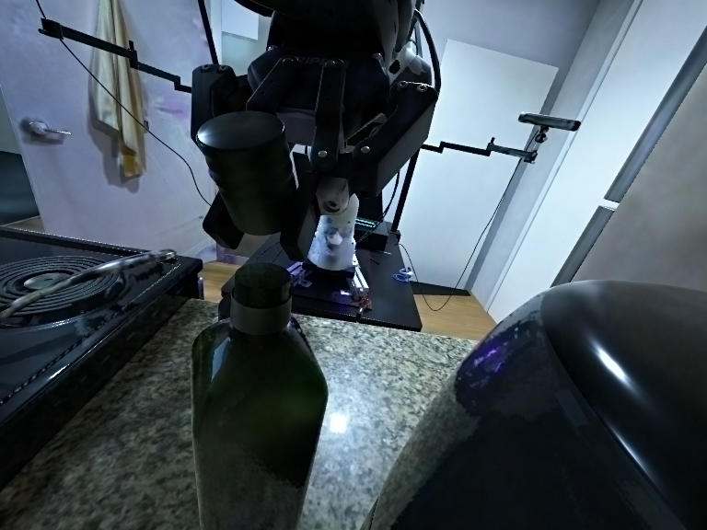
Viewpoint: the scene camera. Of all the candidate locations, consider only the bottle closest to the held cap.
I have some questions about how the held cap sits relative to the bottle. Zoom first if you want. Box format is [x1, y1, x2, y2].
[160, 90, 410, 340]
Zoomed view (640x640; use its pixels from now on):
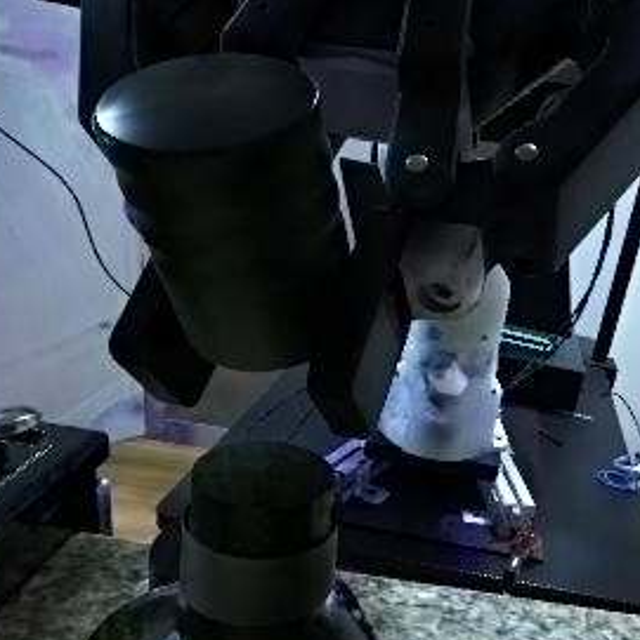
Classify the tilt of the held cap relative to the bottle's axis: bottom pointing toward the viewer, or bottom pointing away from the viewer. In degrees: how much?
23° away
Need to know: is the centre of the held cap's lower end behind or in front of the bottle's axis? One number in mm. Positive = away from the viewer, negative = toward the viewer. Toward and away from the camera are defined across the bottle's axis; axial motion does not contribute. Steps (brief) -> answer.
Bottom at x=273, y=312, bottle at x=265, y=471
Gap along the axis ≈ 33.2 mm
Pushed straight on, it lands at x=264, y=472
Its miss has a component of 0.5 px toward the viewer
Scale that way ≈ 2.46 px/mm
Offset = 0.5 / 2.46 = 0.2 mm
Final answer: -0.2
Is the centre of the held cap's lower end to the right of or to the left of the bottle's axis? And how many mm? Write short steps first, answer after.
Bottom at x=273, y=312, bottle at x=265, y=471
Gap along the axis ≈ 33.2 mm
Pushed straight on, it lands at x=264, y=472
Its miss has a component of 1.4 px to the left
Scale that way ≈ 5.27 px/mm
Offset = 1.4 / 5.27 = 0.3 mm
Final answer: 0.3 mm left
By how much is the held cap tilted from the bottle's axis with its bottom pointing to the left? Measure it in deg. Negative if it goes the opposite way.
-16
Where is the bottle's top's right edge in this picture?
x=335, y=474
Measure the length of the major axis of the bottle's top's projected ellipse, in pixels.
144
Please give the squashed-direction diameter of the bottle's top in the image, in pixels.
67
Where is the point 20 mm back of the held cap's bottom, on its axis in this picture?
x=243, y=213
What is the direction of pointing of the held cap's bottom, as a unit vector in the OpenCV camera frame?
[-0.01, 0.63, 0.78]
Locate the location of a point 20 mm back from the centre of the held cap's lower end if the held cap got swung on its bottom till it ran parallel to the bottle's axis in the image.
x=280, y=196
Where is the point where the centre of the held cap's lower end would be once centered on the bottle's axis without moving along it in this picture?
x=275, y=311
